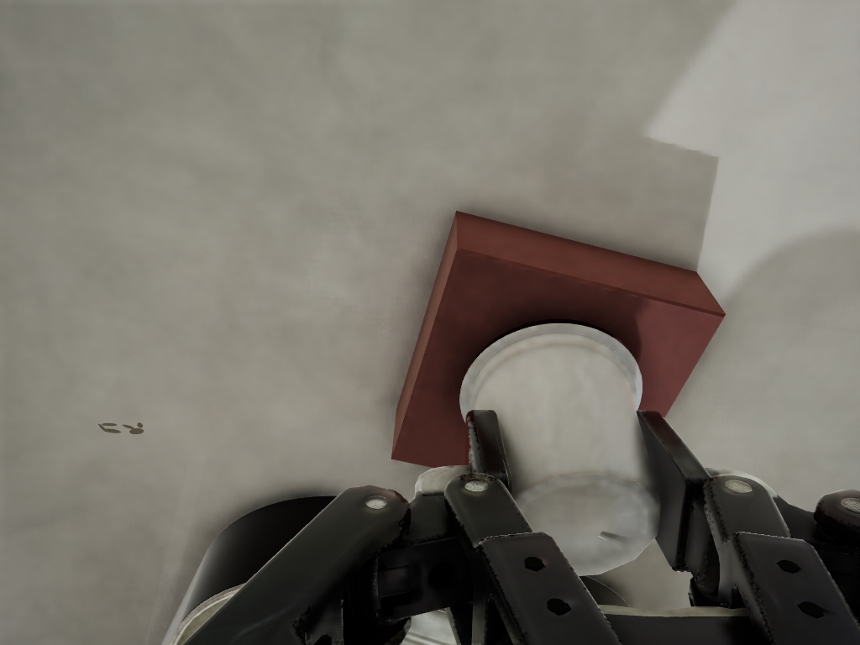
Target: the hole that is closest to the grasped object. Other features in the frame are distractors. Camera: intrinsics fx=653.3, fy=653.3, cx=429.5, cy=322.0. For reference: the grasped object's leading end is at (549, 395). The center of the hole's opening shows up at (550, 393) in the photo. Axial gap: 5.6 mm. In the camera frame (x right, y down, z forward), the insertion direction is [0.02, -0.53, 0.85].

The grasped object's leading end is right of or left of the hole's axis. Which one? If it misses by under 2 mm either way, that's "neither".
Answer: neither
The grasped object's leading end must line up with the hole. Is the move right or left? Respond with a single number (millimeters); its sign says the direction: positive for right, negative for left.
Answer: 0.4
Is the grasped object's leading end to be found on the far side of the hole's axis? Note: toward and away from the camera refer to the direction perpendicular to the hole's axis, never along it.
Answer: No
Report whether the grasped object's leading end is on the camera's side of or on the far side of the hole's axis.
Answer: Camera's side
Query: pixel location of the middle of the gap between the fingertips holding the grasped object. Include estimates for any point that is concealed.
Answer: (558, 442)
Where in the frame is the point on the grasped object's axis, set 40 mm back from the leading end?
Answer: (574, 507)
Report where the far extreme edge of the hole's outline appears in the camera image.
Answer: (564, 456)
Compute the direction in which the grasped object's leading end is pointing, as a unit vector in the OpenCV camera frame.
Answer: [0.01, -0.56, 0.83]
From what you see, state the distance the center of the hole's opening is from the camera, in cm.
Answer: 19.5 cm
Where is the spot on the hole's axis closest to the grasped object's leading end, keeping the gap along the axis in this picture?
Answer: (553, 405)
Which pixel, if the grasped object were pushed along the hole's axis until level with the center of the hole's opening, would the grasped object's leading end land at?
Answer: (547, 383)
